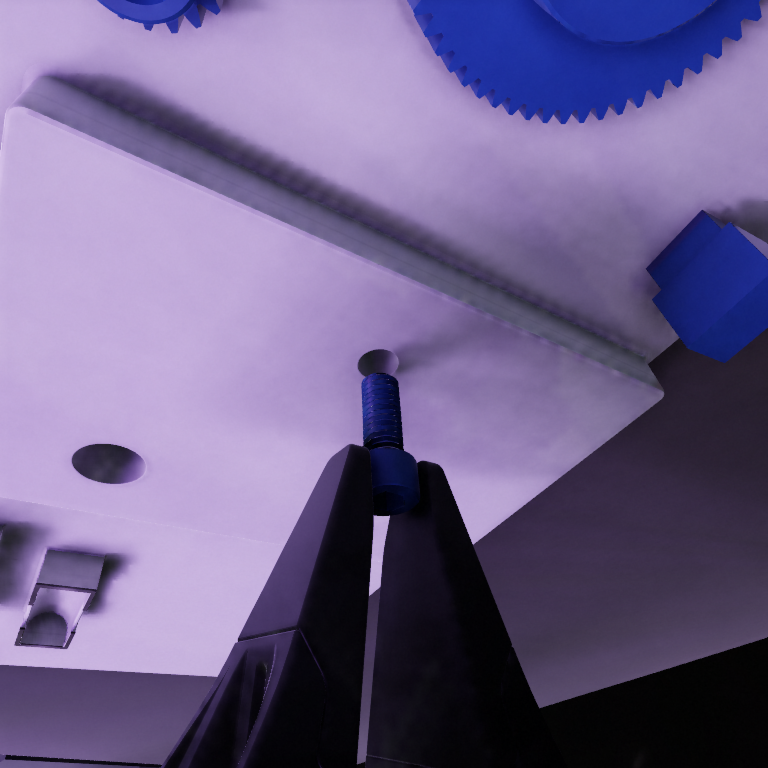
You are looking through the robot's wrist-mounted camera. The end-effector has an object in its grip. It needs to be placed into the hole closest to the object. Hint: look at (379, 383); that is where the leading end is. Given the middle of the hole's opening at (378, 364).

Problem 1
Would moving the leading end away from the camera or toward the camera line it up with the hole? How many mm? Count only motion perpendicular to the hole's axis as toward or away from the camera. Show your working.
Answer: Leading end at (379, 383), hole at (378, 364)
Gap along the axis ≈ 5.3 mm
Pushed straight in, it lands at (377, 366)
Its miss has a component of 1.5 px away from the camera
Scale that way ≈ 3.18 px/mm
Offset = 1.5 / 3.18 = 0.5 mm
So: 0.5 mm toward

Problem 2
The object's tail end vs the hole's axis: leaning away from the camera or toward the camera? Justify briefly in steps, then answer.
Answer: If it were straight, the object would be seen about 46° from end-on
It's seen about 51° from end-on
Its tail end leans 51 - 46 = 5° away from the camera, so its leading end points toward the camera
So: Away

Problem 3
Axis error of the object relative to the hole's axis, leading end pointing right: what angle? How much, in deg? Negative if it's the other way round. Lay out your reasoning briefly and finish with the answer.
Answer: Leading end at (379, 383)
20 mm back along its center line: (385, 462)
If it were straight, that would be at (391, 457)
The difference has a component of 6.7 px left
At about 5.15 px/mm, that's 6.7 / 5.15 = 1.3 mm
Its tail end leans asin(1.3 / 20) = 4° that way, so its leading end points right
So: 4
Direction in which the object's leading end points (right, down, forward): [-0.06, -0.77, 0.63]
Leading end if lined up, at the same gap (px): (380, 381)
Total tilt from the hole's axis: 6 degrees
